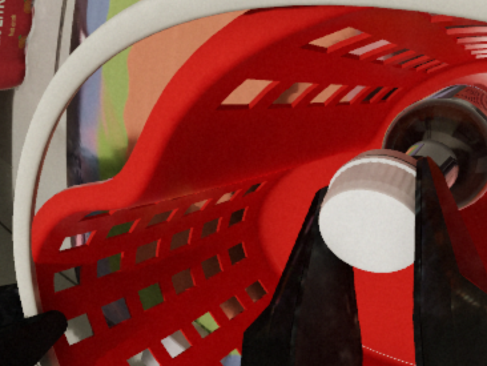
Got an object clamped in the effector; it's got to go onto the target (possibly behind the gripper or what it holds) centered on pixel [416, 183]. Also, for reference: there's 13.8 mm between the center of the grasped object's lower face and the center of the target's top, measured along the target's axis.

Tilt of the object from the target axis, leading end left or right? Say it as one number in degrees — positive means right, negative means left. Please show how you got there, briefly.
Leading end at (388, 191)
10 mm back along its center line: (376, 218)
If it were straight, that would be at (373, 206)
The difference has a component of 2.8 px right
At about 4.97 px/mm, that's 2.8 / 4.97 = 0.6 mm
Its back end leans asin(0.6 / 10) = 3° that way, so its leading end points left
Final answer: -3
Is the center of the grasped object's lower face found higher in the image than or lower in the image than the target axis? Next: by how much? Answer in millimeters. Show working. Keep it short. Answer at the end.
Leading end at (388, 191), target at (416, 183)
Gap along the axis ≈ 13.8 mm
Pushed straight on, it lands at (404, 174)
Its miss has a component of 8.9 px up in the image
Scale that way ≈ 3.91 px/mm
Offset = 8.9 / 3.91 = 2.3 mm
Final answer: Higher, 2.3 mm
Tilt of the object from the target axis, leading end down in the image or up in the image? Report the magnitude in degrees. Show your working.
Leading end at (388, 191)
10 mm back along its center line: (376, 218)
If it were straight, that would be at (373, 206)
The difference has a component of 12.4 px down in the image
At about 4.71 px/mm, that's 12.4 / 4.71 = 2.6 mm
Its back end leans asin(2.6 / 10) = 15° that way, so its leading end points up in the image
Final answer: Up, 15 degrees
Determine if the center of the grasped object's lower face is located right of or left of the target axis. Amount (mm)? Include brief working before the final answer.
Leading end at (388, 191), target at (416, 183)
Gap along the axis ≈ 13.8 mm
Pushed straight on, it lands at (404, 174)
Its miss has a component of 11.9 px left
Scale that way ≈ 4.06 px/mm
Offset = 11.9 / 4.06 = 2.9 mm
Final answer: Left, 2.9 mm
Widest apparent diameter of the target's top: 60 px
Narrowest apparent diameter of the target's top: 55 px
